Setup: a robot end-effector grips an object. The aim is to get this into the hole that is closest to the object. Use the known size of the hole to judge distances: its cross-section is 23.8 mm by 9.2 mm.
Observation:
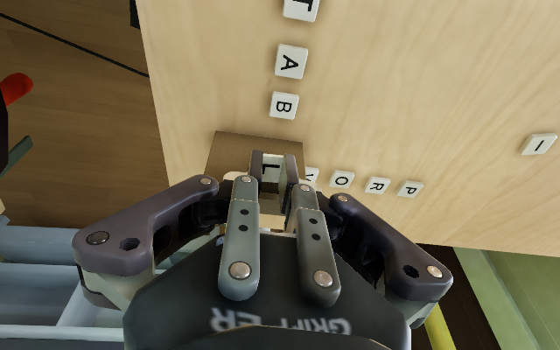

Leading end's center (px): [267, 181]
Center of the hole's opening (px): [273, 188]
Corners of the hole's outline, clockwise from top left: [255, 181], [290, 185], [291, 195], [255, 191]
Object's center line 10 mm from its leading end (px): [270, 167]
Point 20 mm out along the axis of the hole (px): [278, 166]
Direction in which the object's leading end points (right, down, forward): [-0.18, 0.89, 0.42]
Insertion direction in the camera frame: [-0.17, 0.69, 0.71]
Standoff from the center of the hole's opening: 1.9 mm
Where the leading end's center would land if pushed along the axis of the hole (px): [267, 182]

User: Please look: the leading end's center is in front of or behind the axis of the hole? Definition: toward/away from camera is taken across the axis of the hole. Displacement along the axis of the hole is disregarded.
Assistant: Behind

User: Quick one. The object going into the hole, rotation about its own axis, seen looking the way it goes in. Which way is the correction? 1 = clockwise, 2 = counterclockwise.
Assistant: 1

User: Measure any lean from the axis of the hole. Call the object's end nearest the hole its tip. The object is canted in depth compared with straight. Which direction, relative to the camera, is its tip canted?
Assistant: Toward the camera

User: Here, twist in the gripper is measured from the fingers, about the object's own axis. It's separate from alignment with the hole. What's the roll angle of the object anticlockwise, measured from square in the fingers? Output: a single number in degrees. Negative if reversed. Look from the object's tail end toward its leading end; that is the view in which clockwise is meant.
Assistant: 8
